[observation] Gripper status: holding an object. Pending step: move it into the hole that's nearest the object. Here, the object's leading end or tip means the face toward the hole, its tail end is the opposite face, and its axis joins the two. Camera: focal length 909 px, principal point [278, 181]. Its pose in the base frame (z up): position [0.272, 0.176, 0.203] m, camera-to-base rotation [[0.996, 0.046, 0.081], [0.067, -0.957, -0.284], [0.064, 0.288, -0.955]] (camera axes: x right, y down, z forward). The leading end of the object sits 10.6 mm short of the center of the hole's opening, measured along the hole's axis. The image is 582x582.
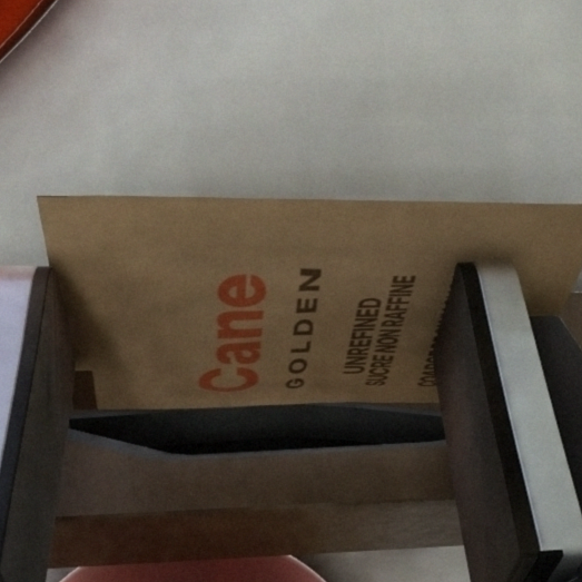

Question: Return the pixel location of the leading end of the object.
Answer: [300, 404]
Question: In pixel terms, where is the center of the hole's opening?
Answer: [296, 425]
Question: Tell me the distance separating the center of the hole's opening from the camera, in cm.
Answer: 14.5 cm
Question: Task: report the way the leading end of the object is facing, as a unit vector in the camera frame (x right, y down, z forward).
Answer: [-0.06, 0.71, 0.71]
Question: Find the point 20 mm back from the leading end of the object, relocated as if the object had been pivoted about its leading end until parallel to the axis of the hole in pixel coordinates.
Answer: [310, 325]
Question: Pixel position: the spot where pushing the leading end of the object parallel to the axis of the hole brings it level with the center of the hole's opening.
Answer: [296, 439]
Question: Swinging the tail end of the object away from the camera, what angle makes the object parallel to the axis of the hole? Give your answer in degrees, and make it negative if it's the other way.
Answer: -2
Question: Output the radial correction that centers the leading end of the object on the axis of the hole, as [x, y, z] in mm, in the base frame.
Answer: [0.1, 1.1, -1.9]
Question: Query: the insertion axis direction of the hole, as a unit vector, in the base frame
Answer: [0.05, -0.86, -0.51]
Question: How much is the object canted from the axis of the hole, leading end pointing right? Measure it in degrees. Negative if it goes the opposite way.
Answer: -1
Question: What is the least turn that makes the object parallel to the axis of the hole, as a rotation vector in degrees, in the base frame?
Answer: [2, 0, 1]
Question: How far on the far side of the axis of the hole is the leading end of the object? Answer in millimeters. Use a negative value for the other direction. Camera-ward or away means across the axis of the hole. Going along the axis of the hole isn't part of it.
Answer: -2.2
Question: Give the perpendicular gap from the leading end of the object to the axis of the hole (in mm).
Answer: 2.2
